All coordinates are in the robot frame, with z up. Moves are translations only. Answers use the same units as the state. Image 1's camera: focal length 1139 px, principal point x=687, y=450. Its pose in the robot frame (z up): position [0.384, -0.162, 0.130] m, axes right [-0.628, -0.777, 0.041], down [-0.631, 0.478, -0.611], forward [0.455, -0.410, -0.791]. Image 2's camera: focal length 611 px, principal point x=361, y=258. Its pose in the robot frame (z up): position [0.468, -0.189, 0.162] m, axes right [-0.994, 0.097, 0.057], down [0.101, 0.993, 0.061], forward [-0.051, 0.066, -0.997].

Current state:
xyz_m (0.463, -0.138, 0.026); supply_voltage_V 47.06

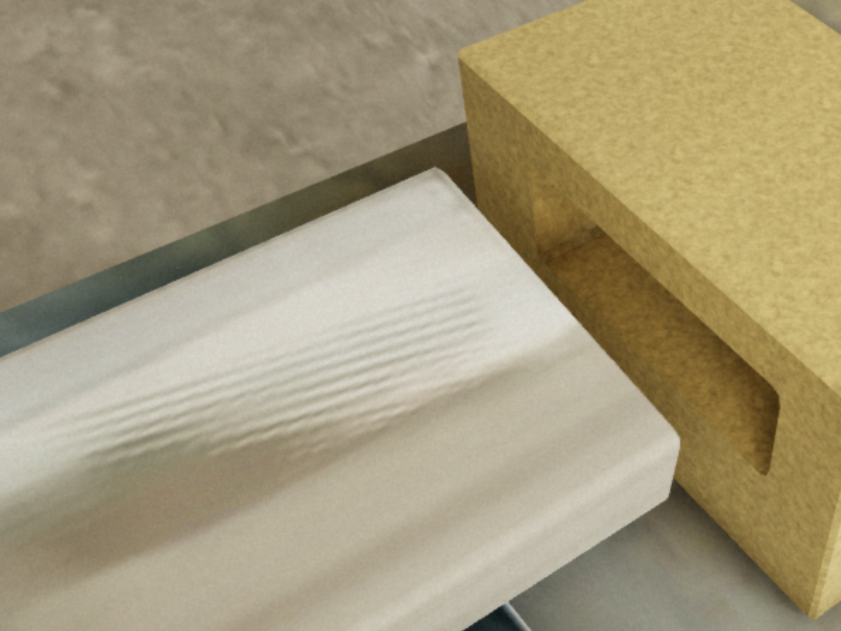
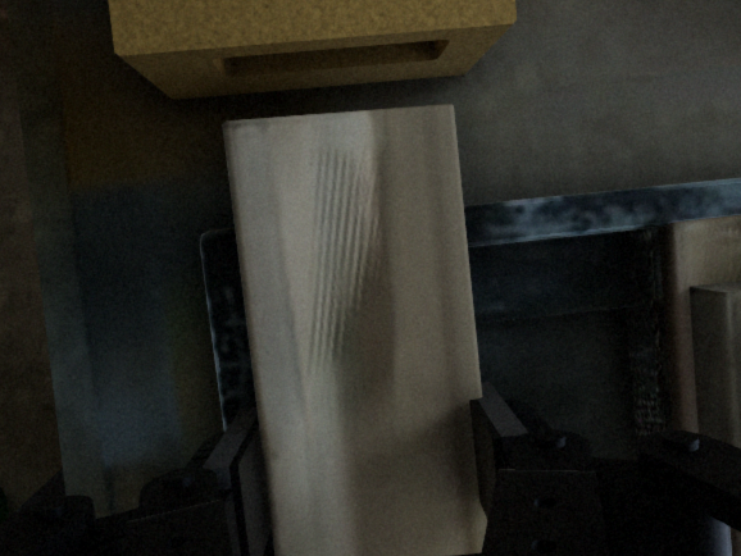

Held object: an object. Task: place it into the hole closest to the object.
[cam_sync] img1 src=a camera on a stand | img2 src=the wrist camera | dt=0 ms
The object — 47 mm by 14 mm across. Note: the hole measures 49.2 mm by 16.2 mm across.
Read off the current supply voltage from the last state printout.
47.06 V
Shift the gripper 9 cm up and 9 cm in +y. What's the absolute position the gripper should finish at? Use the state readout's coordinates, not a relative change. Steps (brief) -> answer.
Now at (0.463, -0.138, 0.026)
Move by (0.000, 0.090, 0.090)
x: 0.463 + 0.000 = 0.463
y: -0.138 + 0.090 = -0.048
z: 0.026 + 0.090 = 0.116
So: (0.463, -0.048, 0.116)
